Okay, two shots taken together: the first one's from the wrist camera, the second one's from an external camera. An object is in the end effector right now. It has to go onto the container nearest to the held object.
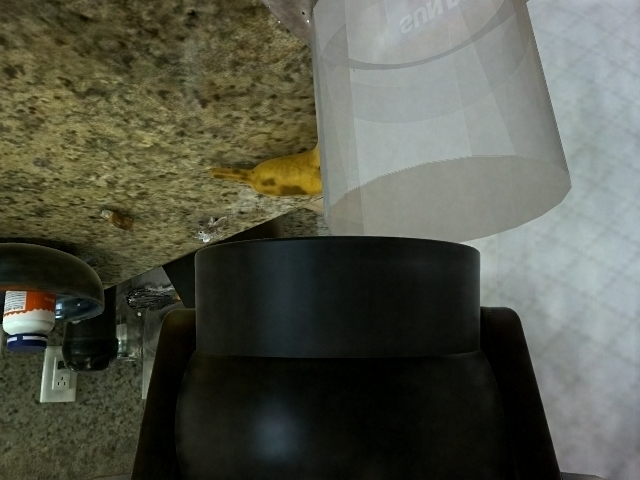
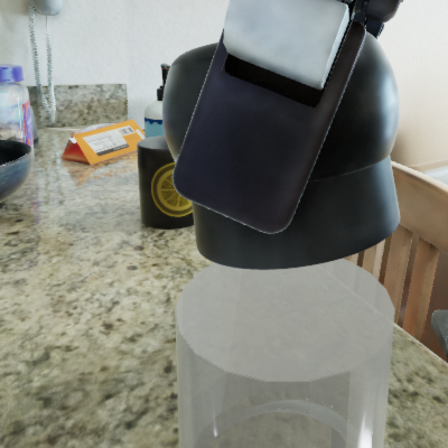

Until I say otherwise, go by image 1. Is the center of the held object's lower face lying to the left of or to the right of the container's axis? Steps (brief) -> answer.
Leading end at [336, 256], container at [442, 212]
Gap along the axis ≈ 6.6 mm
Pushed straight on, it lands at [333, 221]
Its miss has a component of 109.9 px to the left
Scale that way ≈ 5.69 px/mm
Offset = 109.9 / 5.69 = 19.3 mm
Final answer: Left
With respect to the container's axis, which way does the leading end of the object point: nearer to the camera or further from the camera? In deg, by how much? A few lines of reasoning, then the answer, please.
If it were straight, the object would be seen about 73° from end-on
It's seen about 83° from end-on
Its rear end leans 83 - 73 = 10° further from the camera, so its leading end points nearer to the camera
Final answer: Nearer, 10 degrees
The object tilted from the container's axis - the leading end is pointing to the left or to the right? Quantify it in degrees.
Right, 6 degrees
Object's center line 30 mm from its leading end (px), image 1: [337, 437]
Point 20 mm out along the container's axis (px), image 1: [461, 324]
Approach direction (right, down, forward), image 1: [-0.07, -0.95, 0.32]
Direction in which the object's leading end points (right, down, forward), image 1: [0.00, -0.99, 0.15]
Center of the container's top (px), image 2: [286, 297]
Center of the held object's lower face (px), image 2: [298, 225]
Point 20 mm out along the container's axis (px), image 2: [289, 201]
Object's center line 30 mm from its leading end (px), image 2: [280, 100]
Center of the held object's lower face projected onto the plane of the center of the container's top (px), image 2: [297, 250]
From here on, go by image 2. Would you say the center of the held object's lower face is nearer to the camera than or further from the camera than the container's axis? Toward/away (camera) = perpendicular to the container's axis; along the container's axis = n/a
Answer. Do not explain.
Further
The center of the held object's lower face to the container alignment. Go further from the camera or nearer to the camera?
Nearer
